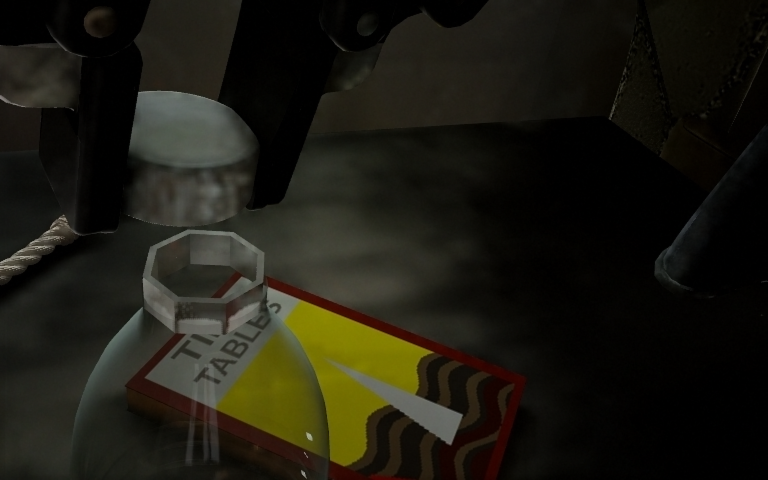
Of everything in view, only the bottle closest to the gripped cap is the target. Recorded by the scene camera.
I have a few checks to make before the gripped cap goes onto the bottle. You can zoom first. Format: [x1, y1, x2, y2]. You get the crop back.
[40, 40, 390, 390]
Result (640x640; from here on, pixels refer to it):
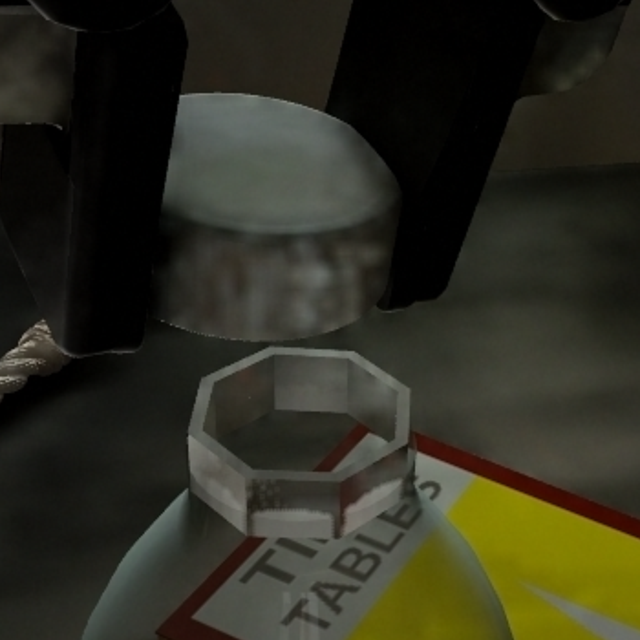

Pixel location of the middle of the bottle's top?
(304, 409)

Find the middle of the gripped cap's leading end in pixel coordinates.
(245, 257)

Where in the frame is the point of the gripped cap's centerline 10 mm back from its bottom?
(254, 174)

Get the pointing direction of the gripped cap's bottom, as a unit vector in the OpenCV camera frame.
[-0.26, 0.78, 0.57]

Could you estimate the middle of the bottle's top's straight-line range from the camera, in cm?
14.5 cm

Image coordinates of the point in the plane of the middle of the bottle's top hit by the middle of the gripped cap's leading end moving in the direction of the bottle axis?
(247, 380)

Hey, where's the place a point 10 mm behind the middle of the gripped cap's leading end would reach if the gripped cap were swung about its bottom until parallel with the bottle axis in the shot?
(244, 172)

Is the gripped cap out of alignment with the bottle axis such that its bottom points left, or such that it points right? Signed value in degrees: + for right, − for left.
-6

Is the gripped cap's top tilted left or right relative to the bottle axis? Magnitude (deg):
6 degrees right

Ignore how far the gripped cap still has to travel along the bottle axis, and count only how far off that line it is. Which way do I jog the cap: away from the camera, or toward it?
toward

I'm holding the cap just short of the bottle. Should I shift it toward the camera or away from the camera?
I should shift it toward the camera.
